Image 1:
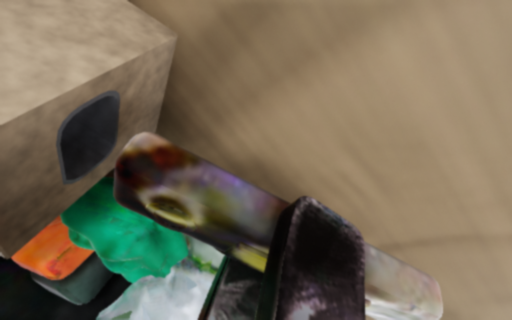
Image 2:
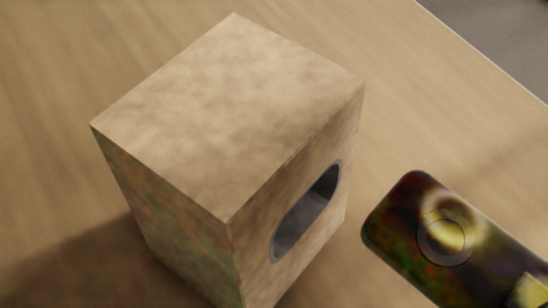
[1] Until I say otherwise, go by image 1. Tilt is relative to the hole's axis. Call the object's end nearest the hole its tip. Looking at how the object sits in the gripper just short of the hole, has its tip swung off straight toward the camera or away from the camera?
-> Its tip has swung 7° toward the camera.

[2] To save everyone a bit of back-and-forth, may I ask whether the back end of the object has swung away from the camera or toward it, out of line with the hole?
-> Away

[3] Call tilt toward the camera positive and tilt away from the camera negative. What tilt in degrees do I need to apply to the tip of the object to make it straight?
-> -7°

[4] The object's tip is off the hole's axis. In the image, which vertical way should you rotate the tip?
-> Up

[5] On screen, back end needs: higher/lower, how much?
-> Lower, 7°

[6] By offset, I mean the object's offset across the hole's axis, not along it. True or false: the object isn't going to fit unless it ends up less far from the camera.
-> False

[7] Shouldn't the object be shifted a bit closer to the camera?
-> No
